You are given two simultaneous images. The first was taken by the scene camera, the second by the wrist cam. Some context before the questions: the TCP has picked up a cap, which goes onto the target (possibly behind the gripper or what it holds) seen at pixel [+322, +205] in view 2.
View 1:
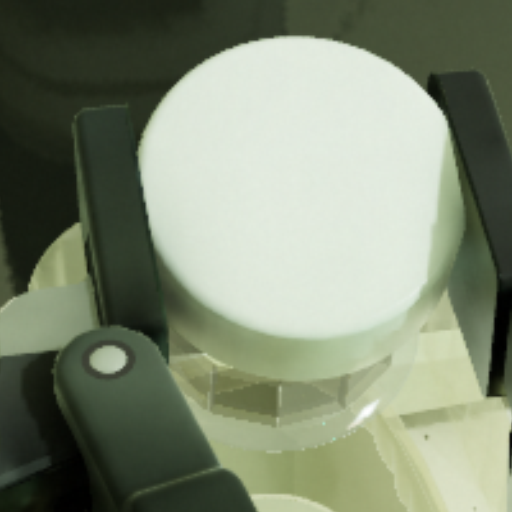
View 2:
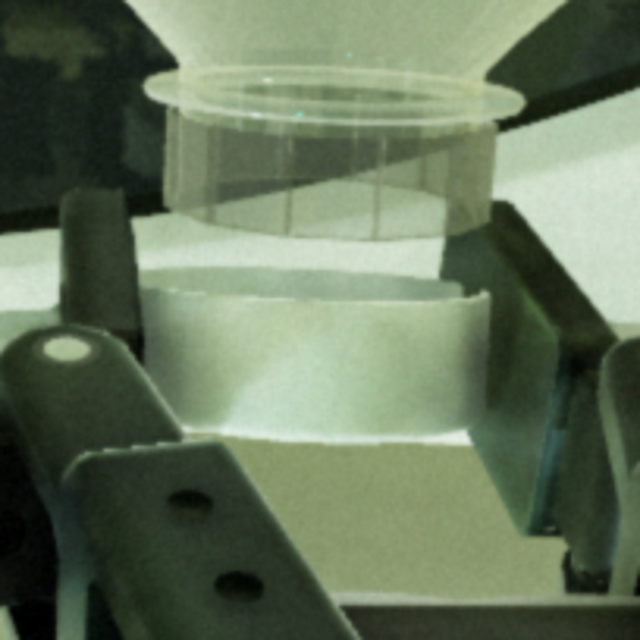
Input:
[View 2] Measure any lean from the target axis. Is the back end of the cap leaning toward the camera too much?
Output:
Yes

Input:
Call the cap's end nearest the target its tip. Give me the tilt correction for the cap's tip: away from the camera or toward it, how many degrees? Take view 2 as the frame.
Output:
Toward the camera, 9°

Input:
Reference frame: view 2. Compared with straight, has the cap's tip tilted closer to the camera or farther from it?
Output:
Farther from the camera.

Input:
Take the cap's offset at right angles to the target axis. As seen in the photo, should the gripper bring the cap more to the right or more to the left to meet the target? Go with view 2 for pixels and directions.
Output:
It should bring it more to the right.

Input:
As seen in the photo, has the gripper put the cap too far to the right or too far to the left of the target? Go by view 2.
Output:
It has put it too far to the left.

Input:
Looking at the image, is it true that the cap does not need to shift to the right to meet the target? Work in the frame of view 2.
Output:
No
